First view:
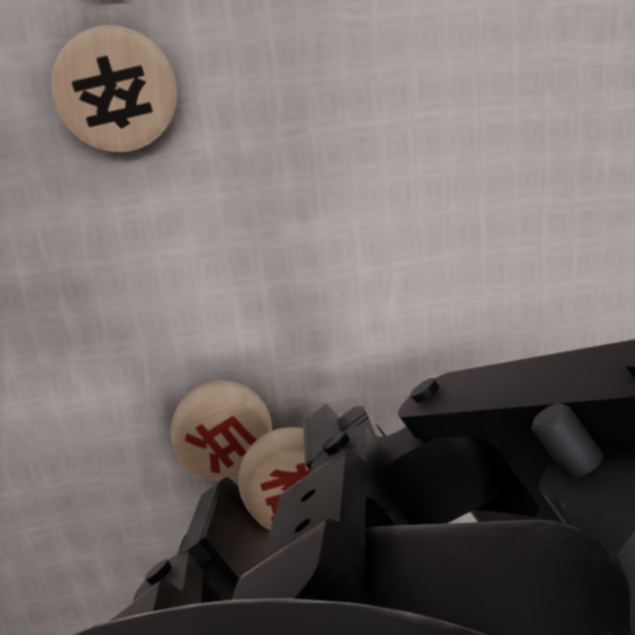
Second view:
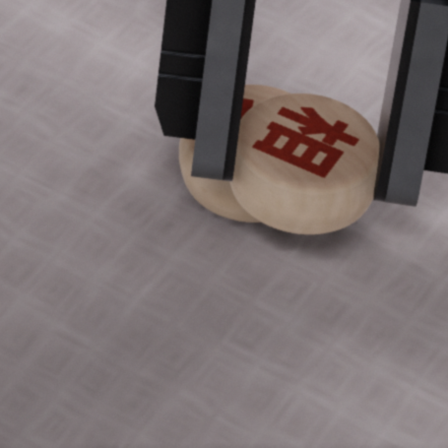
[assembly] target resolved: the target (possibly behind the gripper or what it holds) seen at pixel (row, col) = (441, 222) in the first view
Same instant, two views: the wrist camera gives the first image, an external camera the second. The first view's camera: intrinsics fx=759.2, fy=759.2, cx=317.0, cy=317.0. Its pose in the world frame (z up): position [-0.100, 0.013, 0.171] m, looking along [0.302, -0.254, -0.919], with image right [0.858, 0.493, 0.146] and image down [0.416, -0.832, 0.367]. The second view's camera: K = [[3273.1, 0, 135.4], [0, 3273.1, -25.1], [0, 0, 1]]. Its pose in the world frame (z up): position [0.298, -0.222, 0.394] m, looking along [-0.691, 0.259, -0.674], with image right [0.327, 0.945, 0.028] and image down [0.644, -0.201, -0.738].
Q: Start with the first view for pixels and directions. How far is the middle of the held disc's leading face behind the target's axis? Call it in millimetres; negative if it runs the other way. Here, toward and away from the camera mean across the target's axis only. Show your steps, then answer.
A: The first view: leading end at [288, 468], target at [222, 441]
The second view: leading end at [300, 187], target at [254, 129]
Let g be the gap along the axis, d the offset away from the first view's camera, and s the offset to the right in the first view
s ≈ 14.8 mm
In the first view it looks 7.7 mm out along the axis: 0.51 g + 0.86 d - 0.07 s = 7.7
In the second view it looks -8.7 mm out along the axis: 0.71 g - 0.6 d - 0.37 s = -8.7
Solving: g = 2.7 mm, d = 8.6 mm
=> +8.6
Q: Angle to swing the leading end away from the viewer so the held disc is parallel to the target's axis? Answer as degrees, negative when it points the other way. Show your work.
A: If it were straight, the held disc would be seen about 33° from end-on
It's seen about 30° from end-on
Its back end leans 33 - 30 = 3° toward the viewer, so its leading end points away from the viewer
=> -3
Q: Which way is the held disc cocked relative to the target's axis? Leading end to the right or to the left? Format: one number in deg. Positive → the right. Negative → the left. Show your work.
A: Leading end at [288, 468]
10 mm back along its center line: [293, 489]
If it were straight, that would be at [293, 492]
The difference has a component of 0.8 px to the right
At about 4.35 px/mm, that's 0.8 / 4.35 = 0.2 mm
Its back end leans asin(0.2 / 10) = 1° that way, so its leading end points to the left
=> -1
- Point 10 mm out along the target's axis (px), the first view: [223, 464]
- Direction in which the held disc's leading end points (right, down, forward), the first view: [-0.16, -0.30, 0.94]
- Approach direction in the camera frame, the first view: [-0.15, -0.37, 0.92]
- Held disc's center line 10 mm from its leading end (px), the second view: [308, 142]
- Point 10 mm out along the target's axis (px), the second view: [258, 86]
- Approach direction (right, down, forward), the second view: [-0.03, 0.74, 0.67]
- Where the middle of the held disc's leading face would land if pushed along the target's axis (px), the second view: [299, 199]
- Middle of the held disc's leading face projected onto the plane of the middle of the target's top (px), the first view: [287, 462]
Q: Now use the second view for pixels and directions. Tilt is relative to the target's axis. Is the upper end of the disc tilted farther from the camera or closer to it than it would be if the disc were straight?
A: farther
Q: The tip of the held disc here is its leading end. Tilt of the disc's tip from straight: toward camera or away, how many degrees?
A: Toward, 3°
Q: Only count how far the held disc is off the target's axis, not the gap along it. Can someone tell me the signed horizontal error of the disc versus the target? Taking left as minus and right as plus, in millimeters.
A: +8.2 mm
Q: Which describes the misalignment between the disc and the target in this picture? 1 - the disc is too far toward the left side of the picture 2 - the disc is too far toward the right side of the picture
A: 2
